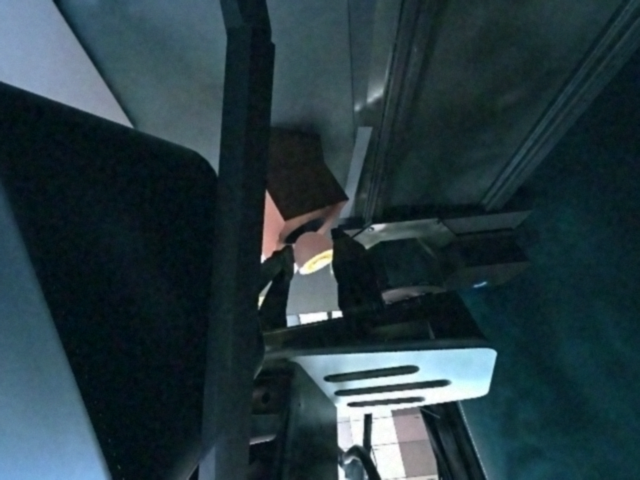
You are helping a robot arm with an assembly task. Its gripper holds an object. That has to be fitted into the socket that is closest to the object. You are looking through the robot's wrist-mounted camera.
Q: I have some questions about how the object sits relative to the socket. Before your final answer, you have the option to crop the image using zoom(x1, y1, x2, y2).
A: zoom(250, 180, 350, 280)
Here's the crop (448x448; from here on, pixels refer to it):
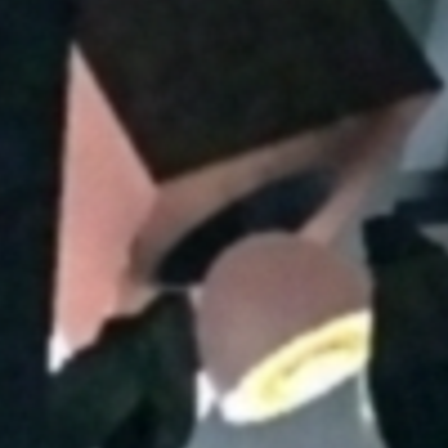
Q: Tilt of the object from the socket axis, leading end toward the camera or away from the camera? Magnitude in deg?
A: 9° away
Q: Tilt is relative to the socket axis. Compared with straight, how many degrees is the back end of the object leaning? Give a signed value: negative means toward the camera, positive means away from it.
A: -9°
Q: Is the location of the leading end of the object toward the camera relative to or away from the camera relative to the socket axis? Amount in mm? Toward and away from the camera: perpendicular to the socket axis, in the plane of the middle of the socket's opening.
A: Can't tell exactly from this view: probably between 0.0 mm and 13.0 mm away. I'd look again from closer, or from another side.
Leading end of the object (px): (240, 248)
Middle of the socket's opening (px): (246, 233)
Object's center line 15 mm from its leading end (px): (276, 308)
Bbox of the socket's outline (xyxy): [156, 173, 332, 287]
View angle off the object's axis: 65°
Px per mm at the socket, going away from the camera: 1.5
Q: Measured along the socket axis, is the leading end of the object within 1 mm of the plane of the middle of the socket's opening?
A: Yes
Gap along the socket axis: 0.8 mm
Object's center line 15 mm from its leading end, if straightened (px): (277, 311)
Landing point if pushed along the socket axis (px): (238, 244)
